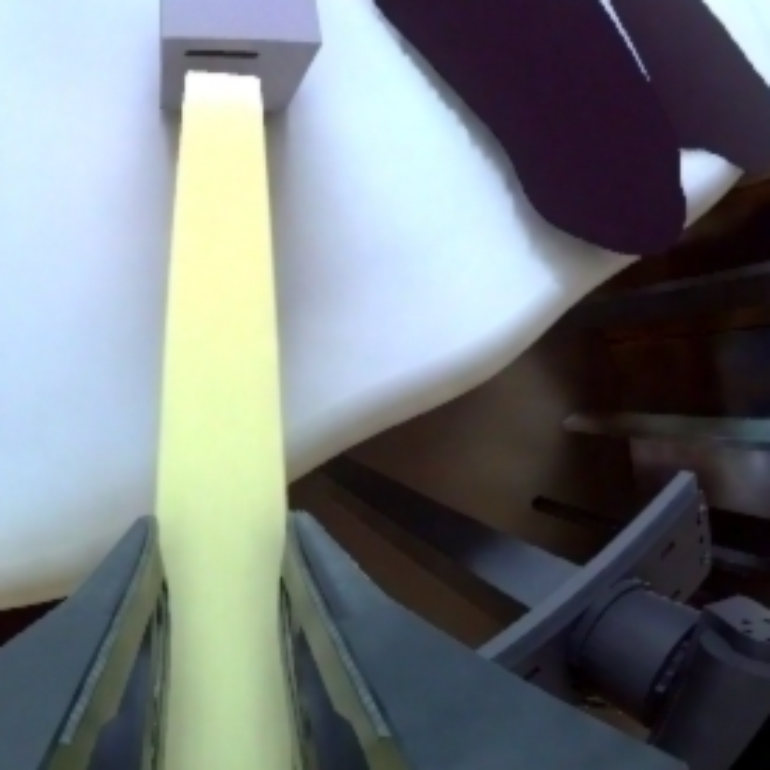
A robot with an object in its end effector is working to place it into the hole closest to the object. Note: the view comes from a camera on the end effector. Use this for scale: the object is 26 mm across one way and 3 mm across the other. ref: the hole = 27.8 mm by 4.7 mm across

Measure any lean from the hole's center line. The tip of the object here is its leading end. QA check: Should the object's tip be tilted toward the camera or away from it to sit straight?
The tip should be tilted 27° toward the camera.
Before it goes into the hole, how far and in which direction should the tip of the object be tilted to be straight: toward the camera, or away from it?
27° toward the camera
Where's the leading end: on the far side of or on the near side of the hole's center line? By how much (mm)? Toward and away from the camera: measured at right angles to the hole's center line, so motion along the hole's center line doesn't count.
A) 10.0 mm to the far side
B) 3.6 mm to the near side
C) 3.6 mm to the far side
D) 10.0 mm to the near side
B
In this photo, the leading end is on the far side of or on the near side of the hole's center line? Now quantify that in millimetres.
3.6 mm to the near side
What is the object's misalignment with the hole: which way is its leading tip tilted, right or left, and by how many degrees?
Right, 2 degrees
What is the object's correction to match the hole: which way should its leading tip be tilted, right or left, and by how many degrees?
Left, 2 degrees
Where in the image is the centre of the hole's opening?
[222, 54]
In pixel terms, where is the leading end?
[223, 77]
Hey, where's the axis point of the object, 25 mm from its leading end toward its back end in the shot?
[222, 119]
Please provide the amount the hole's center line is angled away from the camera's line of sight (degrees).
58
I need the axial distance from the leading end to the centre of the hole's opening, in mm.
12.2
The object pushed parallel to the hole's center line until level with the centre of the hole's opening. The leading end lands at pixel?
[221, 49]
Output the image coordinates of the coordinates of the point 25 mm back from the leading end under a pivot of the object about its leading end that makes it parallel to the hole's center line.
[226, 141]
